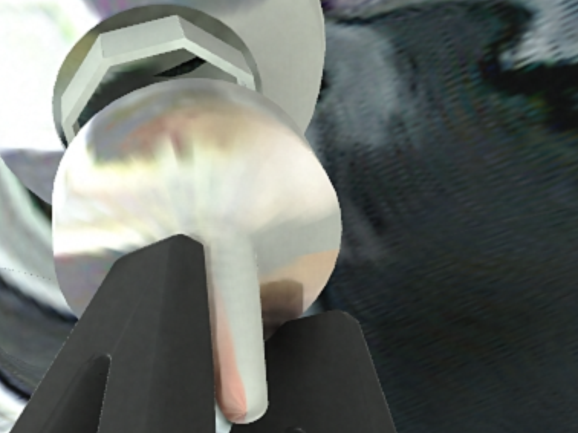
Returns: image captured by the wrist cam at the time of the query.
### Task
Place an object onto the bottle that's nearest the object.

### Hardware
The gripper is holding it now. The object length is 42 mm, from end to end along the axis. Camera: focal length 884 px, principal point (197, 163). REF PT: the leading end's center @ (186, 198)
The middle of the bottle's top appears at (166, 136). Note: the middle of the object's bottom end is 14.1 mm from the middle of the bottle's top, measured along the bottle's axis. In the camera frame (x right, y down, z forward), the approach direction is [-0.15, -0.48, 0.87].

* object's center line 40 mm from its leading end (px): (243, 400)
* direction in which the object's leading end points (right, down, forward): [-0.16, -0.48, 0.87]
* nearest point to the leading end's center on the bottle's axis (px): (178, 182)
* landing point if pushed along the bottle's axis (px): (173, 151)
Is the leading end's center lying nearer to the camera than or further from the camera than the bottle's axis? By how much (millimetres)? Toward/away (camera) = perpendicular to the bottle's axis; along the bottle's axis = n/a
further, 3 mm
